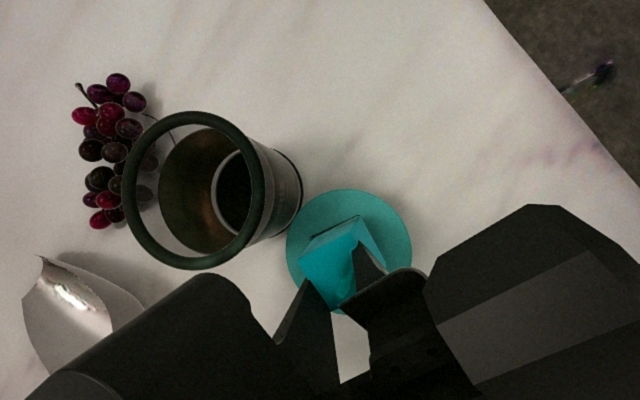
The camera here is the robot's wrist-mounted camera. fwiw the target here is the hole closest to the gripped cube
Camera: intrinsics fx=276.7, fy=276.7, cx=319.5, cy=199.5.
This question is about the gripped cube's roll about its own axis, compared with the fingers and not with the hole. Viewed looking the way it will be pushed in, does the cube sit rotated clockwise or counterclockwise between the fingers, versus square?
clockwise

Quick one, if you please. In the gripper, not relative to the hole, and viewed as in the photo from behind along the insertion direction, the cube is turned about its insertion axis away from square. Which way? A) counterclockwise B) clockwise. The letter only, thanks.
B

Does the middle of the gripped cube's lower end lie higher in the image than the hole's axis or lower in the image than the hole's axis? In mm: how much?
3 mm higher

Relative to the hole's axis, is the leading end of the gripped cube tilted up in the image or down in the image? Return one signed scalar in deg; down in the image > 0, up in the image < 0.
-8.1

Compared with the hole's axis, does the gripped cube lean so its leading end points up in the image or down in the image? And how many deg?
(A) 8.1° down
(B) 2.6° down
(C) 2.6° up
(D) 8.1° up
D

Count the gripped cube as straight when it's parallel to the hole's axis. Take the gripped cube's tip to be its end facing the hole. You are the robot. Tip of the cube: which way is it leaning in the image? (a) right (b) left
a

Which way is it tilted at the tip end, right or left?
right

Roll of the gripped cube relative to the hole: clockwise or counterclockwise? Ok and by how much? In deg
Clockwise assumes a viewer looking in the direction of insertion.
3.0° counterclockwise
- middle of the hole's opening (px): (345, 252)
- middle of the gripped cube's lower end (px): (349, 250)
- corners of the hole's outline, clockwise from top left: (308, 237), (359, 213), (385, 267), (332, 289)
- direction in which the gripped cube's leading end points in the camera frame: [0.30, -0.15, 0.94]

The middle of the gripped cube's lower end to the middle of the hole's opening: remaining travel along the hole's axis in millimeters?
Unclear from nearly end-on: roughly 4 to 27 mm. A look from the side would help.
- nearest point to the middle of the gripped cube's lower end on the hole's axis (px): (344, 254)
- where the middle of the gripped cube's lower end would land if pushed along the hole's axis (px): (350, 248)
